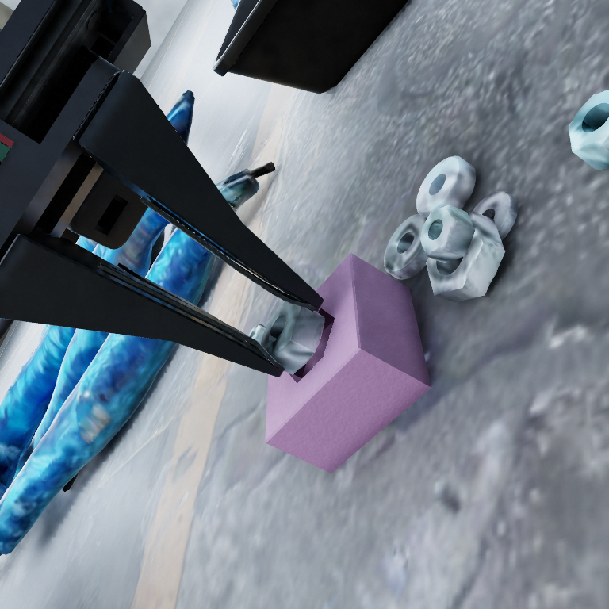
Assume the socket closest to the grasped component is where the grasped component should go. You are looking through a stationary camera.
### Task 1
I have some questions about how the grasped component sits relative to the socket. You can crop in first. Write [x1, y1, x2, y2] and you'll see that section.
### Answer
[220, 240, 380, 400]
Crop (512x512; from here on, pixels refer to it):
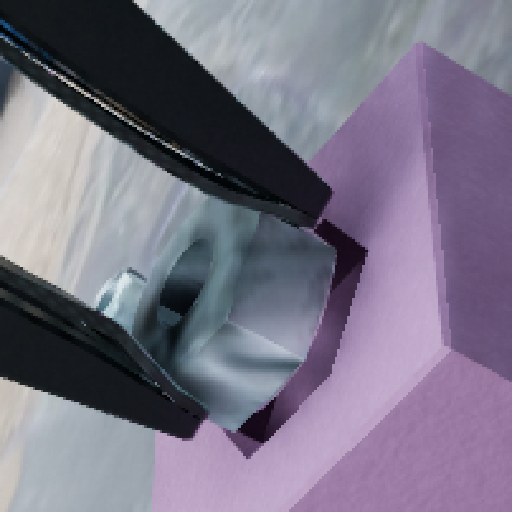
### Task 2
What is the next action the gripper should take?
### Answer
It's lined up and straight, so push it straight in.
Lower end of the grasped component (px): [273, 328]
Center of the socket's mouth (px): [287, 336]
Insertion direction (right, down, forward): [0.82, 0.45, 0.36]
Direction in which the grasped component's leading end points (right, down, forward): [0.81, 0.44, 0.38]
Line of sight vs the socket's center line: 67°
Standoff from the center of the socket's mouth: 1.6 mm
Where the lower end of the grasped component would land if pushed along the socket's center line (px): [288, 336]
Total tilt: 2°
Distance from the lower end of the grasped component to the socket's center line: 0.3 mm
